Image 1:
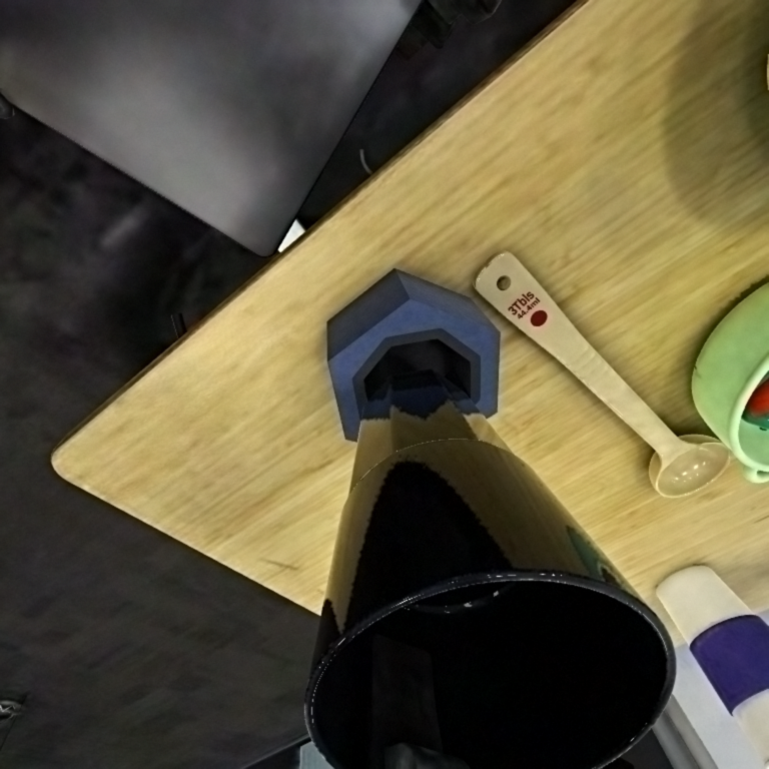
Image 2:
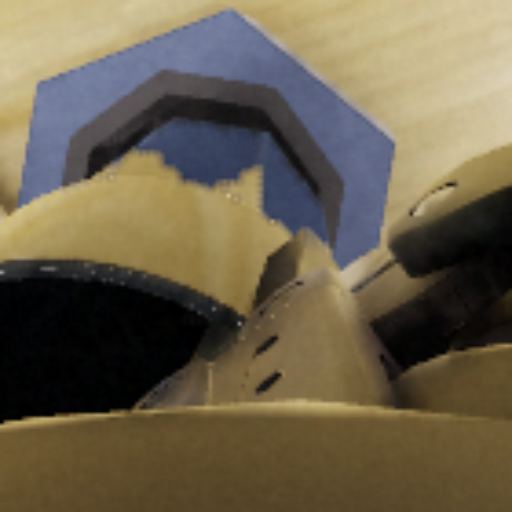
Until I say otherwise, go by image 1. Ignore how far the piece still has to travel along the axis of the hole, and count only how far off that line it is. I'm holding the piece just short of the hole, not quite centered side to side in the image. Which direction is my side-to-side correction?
Rightward.

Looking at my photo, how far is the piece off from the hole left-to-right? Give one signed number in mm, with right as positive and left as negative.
-6 mm

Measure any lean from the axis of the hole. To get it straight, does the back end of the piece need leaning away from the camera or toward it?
Away from the camera
